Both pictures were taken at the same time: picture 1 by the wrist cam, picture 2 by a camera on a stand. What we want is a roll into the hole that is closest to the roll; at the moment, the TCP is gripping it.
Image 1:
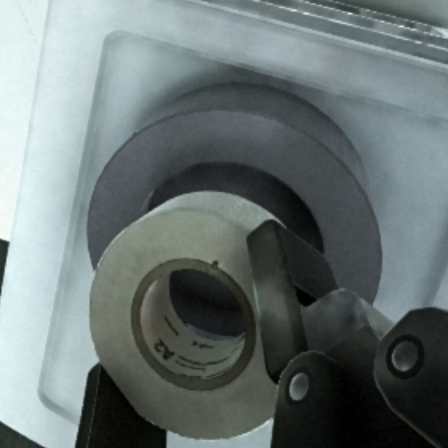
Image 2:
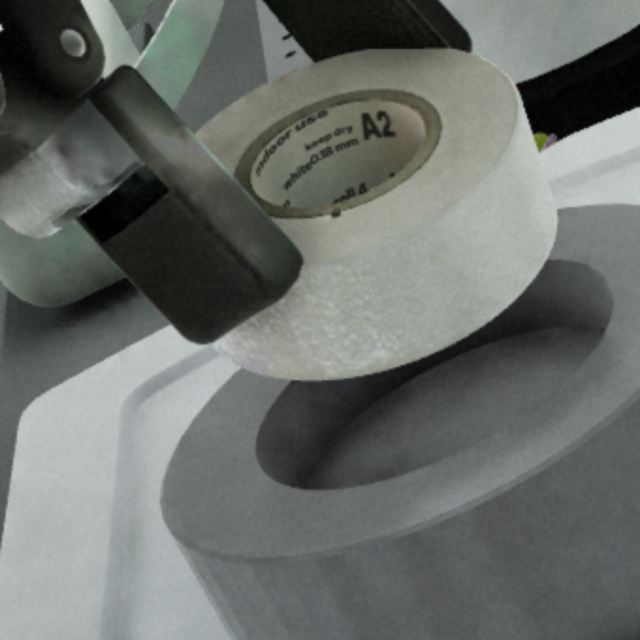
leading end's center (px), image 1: [214, 291]
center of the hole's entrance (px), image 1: [226, 252]
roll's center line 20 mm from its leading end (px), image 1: [191, 324]
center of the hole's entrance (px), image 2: [432, 370]
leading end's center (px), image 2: [377, 262]
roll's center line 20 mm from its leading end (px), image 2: [336, 152]
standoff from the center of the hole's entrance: 18.9 mm
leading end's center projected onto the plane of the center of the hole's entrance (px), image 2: [432, 368]
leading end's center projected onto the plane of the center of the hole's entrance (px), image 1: [226, 254]
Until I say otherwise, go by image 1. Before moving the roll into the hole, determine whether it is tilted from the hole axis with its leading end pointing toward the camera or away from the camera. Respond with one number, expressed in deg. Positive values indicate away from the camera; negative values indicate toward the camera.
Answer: 10
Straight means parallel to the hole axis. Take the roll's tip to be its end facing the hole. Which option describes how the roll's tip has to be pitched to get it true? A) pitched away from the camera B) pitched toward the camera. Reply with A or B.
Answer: B
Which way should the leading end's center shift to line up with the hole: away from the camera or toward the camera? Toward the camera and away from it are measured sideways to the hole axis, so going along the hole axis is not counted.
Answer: toward
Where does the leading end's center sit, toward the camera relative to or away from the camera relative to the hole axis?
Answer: away
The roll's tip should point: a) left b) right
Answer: a
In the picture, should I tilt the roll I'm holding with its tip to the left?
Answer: Yes
